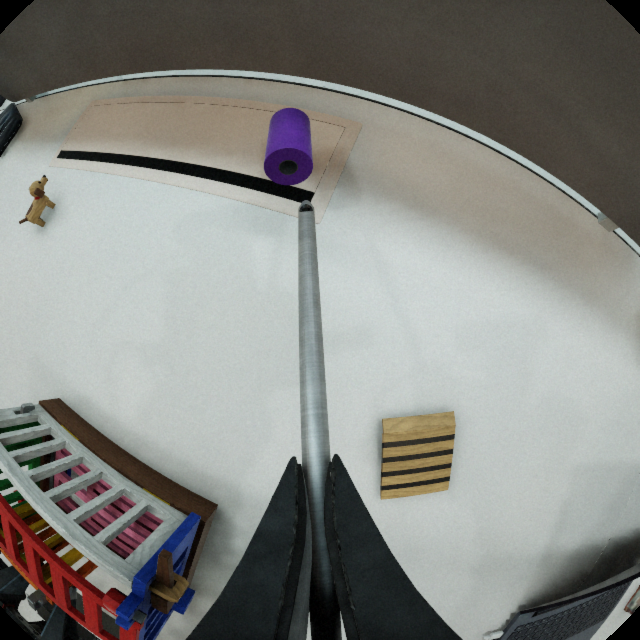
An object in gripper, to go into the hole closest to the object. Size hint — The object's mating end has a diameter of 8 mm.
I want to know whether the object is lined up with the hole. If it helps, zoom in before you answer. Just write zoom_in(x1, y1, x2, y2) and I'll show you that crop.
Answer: zoom_in(230, 130, 380, 280)
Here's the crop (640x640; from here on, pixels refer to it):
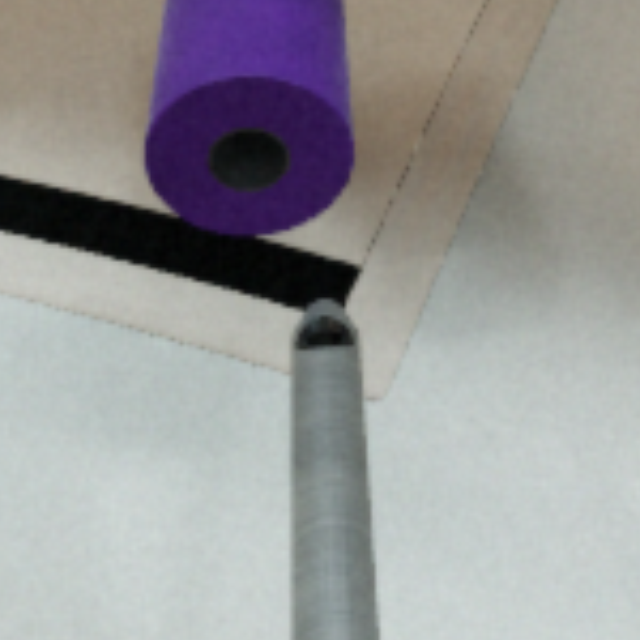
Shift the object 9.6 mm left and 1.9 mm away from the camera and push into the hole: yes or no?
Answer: No. Tilt the object's tail end 11° away from the camera, pivoting on its leading end. Then make that move, and slide it straight in.
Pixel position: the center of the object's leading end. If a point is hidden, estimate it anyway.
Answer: (324, 313)
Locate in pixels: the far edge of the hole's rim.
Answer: (249, 188)
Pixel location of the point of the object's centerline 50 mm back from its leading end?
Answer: (334, 609)
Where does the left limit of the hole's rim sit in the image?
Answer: (210, 161)
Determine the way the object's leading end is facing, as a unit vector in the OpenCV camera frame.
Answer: [-0.05, -0.82, 0.57]
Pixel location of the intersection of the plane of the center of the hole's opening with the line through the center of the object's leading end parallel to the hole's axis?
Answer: (318, 148)
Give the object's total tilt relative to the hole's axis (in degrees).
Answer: 11°
